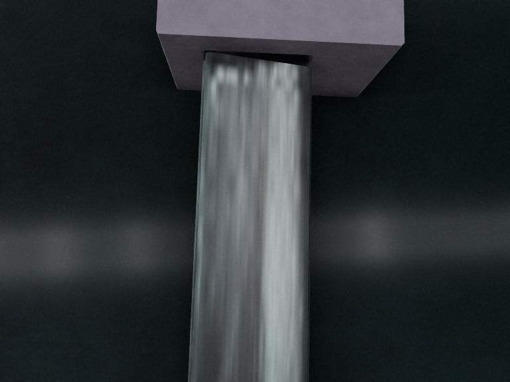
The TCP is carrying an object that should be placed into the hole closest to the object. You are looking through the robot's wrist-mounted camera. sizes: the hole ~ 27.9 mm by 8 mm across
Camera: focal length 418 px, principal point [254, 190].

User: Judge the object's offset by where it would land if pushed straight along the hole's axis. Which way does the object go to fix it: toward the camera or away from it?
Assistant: Away from the camera, 3.6 mm.

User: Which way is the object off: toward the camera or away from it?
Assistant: Toward the camera, 3.6 mm.

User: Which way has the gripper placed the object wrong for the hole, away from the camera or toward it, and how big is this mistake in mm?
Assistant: Toward the camera, 3.6 mm.

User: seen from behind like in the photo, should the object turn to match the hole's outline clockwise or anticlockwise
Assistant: anticlockwise
